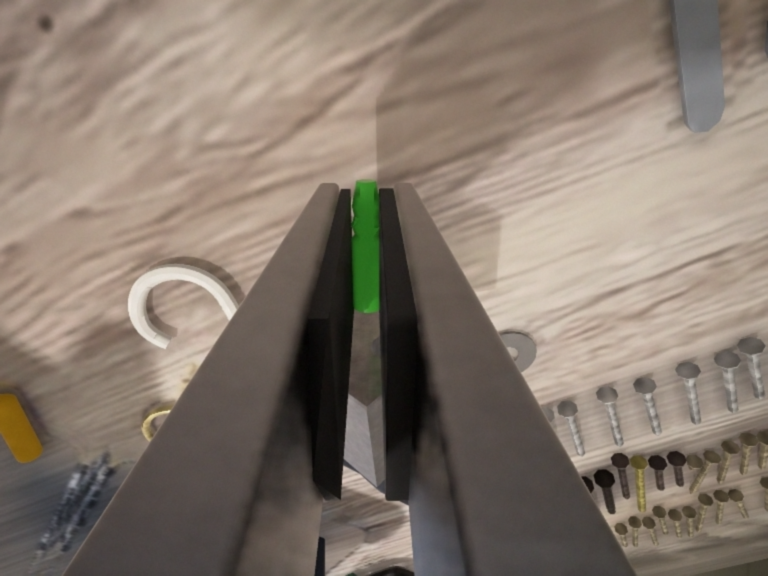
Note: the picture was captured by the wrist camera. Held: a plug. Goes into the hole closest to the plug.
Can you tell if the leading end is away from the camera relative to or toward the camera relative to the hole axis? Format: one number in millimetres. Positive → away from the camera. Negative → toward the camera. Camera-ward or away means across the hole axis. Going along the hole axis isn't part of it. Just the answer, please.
5.6
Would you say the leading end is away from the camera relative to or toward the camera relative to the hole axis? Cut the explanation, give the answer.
away
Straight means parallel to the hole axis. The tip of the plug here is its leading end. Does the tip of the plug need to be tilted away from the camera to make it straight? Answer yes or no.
yes
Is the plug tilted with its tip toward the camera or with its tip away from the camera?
It's tilted 9° with its tip toward the camera.
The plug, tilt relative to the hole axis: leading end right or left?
left
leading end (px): (367, 306)
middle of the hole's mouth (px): (390, 346)
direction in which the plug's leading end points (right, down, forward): [0.00, 0.91, 0.41]
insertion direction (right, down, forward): [0.07, 0.84, 0.54]
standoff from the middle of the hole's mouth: 7.6 mm
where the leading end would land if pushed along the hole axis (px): (370, 332)
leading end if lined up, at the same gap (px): (388, 319)
